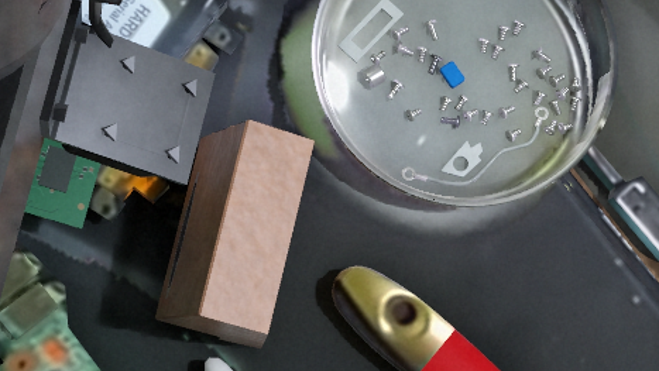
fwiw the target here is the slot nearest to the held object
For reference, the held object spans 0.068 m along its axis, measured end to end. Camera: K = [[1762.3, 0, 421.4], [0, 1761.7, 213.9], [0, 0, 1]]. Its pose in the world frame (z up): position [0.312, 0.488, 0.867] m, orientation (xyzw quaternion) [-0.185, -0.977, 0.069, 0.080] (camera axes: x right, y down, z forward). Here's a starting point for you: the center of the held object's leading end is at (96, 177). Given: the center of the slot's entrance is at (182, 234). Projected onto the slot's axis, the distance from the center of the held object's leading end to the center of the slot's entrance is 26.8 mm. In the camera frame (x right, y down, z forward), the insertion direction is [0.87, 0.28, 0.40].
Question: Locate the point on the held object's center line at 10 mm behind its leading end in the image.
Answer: (61, 167)
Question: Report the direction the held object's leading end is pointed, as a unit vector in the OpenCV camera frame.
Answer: [0.91, 0.29, 0.31]
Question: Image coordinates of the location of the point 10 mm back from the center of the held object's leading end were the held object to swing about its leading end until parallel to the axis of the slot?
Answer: (62, 167)
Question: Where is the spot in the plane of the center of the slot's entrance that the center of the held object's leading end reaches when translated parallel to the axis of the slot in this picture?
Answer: (185, 204)
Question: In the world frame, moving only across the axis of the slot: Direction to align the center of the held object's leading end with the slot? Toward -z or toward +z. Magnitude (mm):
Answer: 4.5 mm +z
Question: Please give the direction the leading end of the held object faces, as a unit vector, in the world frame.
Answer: [-0.79, 0.57, -0.23]
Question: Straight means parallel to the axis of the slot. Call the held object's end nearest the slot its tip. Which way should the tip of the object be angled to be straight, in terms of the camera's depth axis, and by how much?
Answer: Away from the camera, 5°
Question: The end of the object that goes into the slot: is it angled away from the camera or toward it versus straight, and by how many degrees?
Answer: Toward the camera, 5°
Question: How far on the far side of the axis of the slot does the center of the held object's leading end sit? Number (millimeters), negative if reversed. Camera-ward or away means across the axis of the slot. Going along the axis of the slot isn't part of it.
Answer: 6.2
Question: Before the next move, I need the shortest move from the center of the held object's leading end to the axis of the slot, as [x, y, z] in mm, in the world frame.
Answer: [4.0, 8.5, 4.5]
